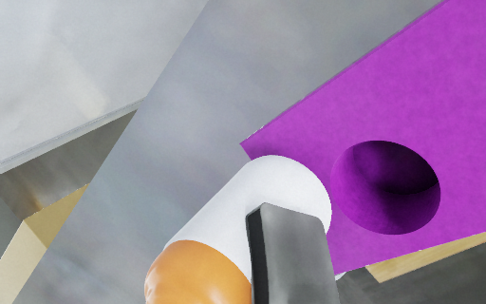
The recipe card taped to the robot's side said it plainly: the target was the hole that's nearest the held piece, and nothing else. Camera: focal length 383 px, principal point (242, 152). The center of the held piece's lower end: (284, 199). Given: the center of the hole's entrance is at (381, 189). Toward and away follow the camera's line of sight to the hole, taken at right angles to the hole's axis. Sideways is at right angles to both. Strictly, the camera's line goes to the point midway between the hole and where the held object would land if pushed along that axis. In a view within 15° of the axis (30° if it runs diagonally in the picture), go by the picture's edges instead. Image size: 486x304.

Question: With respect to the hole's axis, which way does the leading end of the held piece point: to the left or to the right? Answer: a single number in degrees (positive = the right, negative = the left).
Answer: 0
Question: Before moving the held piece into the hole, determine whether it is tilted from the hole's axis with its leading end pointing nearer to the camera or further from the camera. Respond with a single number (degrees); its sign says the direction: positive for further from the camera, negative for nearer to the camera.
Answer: 0
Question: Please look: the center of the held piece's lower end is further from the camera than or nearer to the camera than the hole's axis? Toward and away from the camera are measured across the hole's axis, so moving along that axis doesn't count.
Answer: further
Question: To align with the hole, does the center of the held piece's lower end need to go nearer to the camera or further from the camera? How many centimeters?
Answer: nearer, 1.4 cm
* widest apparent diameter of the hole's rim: 113 px
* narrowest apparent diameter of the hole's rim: 91 px
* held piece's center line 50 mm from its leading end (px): (198, 301)
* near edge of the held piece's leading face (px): (304, 163)
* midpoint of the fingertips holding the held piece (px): (242, 236)
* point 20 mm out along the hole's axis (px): (366, 221)
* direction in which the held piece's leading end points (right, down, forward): [0.49, -0.39, 0.78]
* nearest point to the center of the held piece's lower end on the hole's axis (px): (369, 215)
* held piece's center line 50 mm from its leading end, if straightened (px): (196, 301)
